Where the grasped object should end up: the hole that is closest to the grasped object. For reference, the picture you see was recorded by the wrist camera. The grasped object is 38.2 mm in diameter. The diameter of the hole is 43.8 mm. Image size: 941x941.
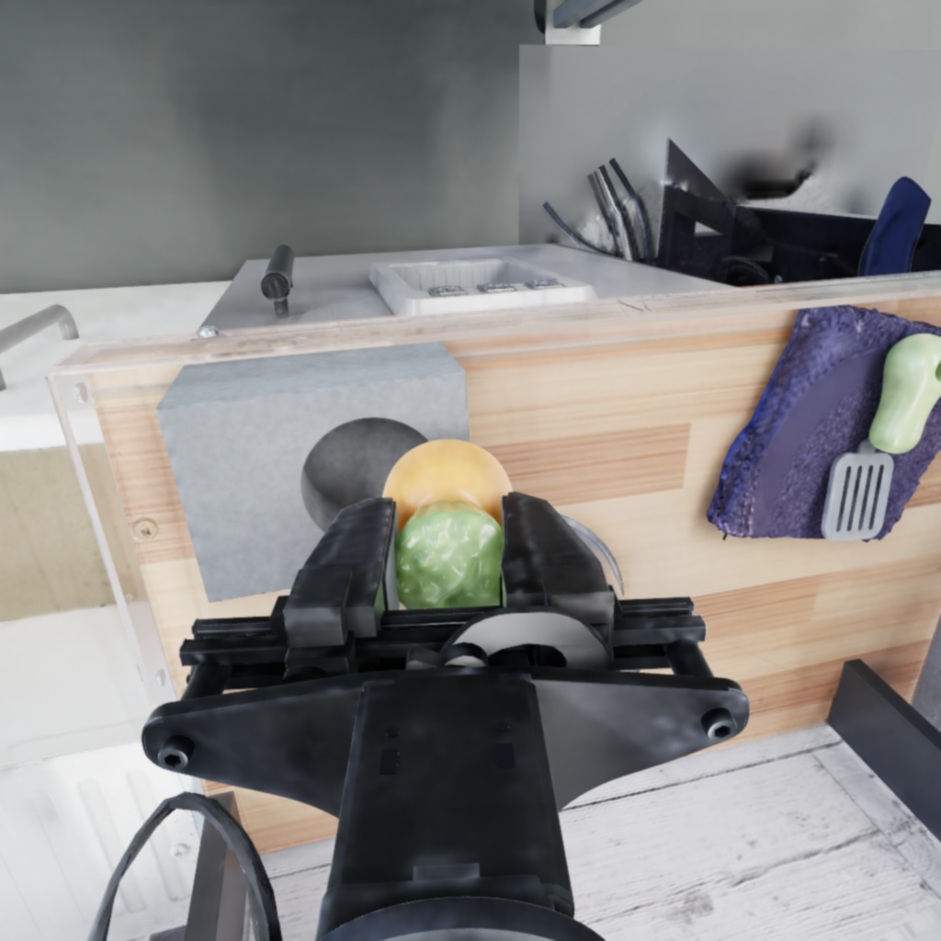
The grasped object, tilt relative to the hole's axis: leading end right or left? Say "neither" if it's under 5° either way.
right
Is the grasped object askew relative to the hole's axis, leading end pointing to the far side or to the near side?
far side
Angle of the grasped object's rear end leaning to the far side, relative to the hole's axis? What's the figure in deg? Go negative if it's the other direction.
-3.4
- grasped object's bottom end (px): [447, 497]
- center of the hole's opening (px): [372, 485]
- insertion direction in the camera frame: [-0.23, -0.40, 0.89]
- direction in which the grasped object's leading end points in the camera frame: [-0.04, -0.40, 0.92]
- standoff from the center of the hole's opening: 14 mm
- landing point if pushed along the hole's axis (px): [439, 478]
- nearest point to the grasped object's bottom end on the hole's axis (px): [377, 504]
